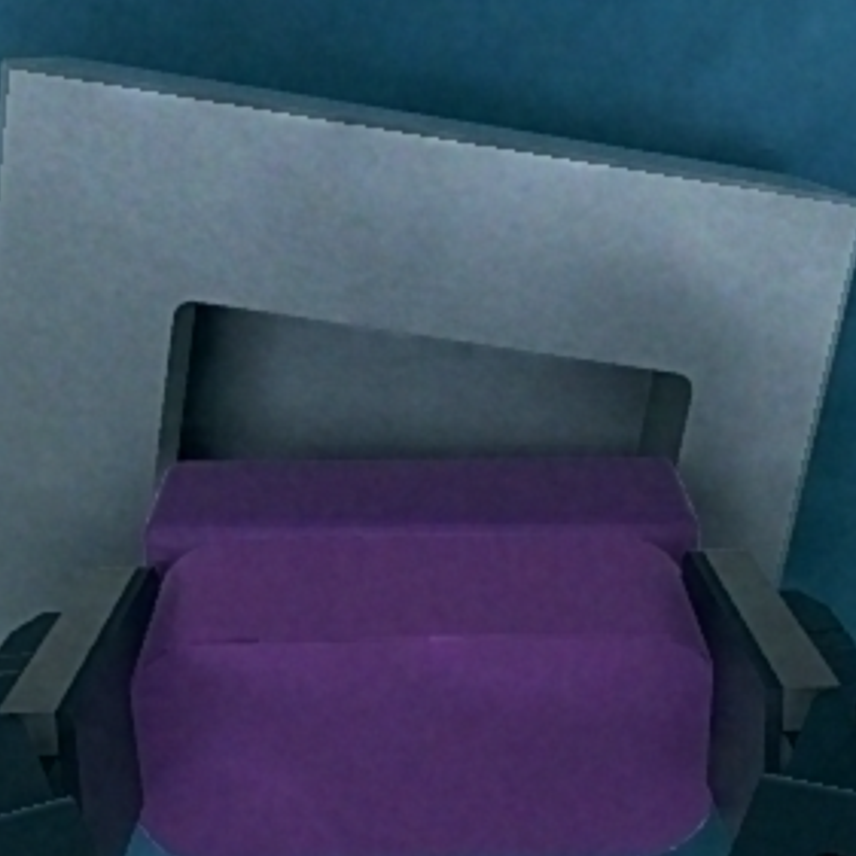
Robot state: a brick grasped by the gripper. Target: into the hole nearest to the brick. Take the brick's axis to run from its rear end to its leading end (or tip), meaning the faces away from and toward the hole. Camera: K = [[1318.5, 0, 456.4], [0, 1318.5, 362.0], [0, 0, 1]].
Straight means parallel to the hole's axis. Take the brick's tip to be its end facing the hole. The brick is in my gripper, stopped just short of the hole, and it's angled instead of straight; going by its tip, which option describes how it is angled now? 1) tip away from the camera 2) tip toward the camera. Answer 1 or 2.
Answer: 2

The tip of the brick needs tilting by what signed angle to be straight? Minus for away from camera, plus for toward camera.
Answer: -7.7°

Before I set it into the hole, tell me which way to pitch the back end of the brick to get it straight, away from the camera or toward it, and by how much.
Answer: Toward the camera by 7.7°

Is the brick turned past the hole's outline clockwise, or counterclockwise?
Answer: counterclockwise

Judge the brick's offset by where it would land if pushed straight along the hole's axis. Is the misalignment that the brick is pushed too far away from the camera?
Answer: Yes
